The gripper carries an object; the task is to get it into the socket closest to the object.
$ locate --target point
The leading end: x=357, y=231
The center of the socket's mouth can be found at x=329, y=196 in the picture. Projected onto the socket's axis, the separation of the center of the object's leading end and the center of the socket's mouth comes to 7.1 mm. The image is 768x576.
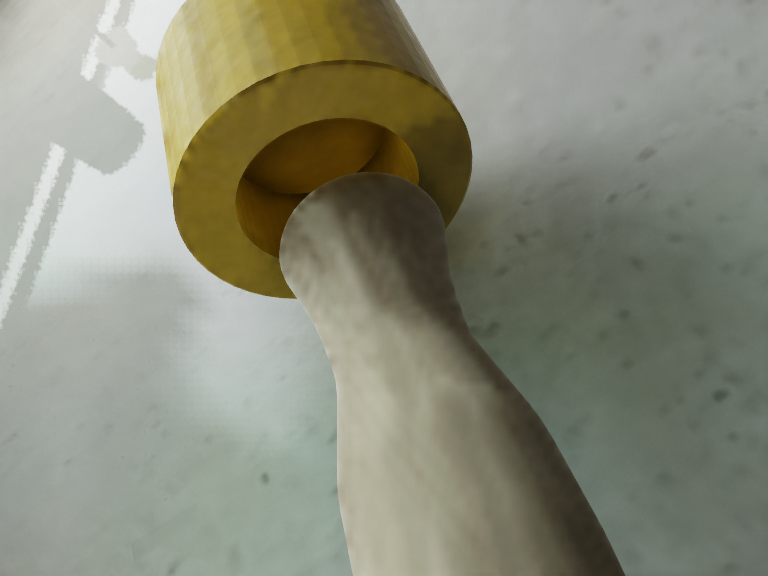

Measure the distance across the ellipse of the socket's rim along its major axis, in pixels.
187 px

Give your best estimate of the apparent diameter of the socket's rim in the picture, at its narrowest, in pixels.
139 px

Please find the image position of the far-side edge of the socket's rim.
x=351, y=256

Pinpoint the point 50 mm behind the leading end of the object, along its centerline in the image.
x=417, y=395

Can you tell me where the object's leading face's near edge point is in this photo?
x=337, y=173

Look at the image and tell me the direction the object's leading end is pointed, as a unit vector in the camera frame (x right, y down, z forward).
[-0.25, -0.66, 0.71]

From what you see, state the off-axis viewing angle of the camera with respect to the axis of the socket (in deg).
42 degrees

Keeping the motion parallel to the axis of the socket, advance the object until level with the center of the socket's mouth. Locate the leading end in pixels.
x=350, y=211

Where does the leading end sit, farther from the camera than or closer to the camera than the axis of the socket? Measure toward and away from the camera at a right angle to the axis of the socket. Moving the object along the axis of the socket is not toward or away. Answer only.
farther

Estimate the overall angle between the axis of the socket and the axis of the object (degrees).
5 degrees
